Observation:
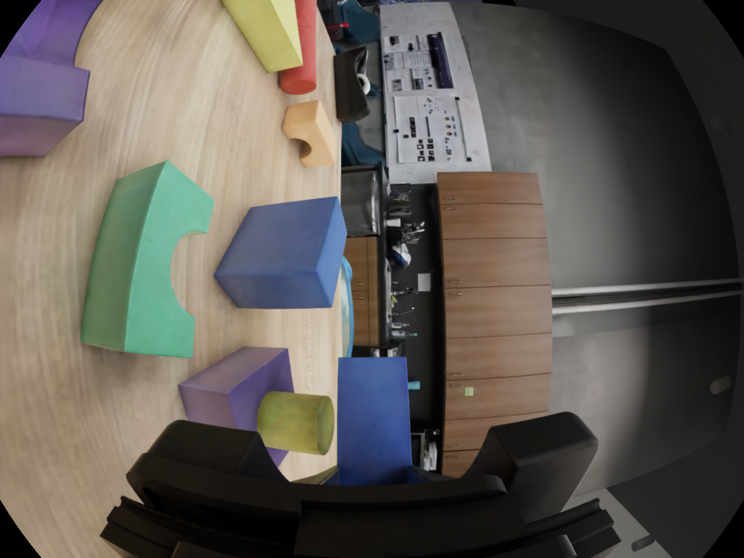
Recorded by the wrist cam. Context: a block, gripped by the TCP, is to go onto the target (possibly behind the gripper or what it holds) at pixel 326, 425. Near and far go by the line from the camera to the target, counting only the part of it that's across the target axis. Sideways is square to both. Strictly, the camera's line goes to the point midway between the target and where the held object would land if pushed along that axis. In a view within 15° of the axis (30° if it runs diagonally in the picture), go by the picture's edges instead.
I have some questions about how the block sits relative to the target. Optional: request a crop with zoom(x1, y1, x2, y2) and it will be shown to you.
zoom(260, 330, 450, 520)
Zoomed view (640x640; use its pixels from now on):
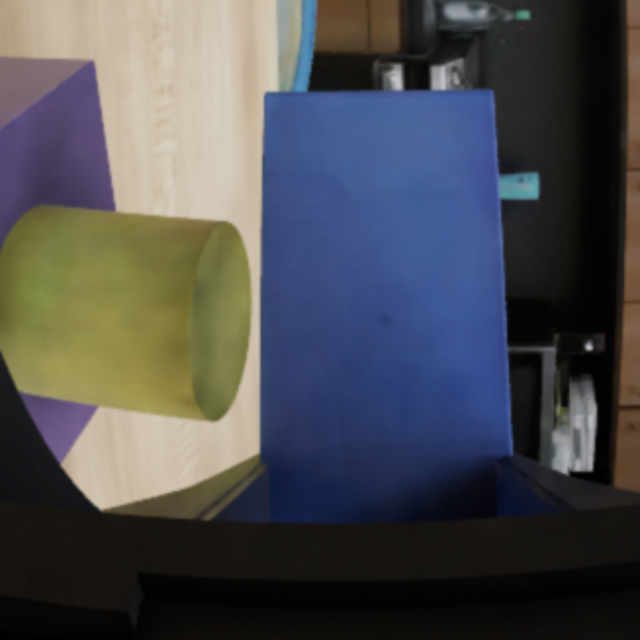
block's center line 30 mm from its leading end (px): [446, 334]
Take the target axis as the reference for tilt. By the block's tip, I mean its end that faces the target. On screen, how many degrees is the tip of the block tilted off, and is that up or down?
3°, down
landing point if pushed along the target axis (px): [228, 332]
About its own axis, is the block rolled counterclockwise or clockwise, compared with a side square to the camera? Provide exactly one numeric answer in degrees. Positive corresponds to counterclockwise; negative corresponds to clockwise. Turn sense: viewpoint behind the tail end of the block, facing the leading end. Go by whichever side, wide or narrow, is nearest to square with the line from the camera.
-2
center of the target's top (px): [224, 321]
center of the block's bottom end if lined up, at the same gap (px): [277, 325]
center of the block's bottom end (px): [281, 337]
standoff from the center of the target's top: 10.2 mm
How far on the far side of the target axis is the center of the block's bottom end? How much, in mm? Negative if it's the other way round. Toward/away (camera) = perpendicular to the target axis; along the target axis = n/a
3.2
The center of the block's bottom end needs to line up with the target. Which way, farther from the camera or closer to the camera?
closer
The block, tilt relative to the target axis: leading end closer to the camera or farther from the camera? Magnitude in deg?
closer, 9°
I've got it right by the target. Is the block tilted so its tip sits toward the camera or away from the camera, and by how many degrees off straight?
Tip toward the camera, 9°
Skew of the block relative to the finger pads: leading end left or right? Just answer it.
left
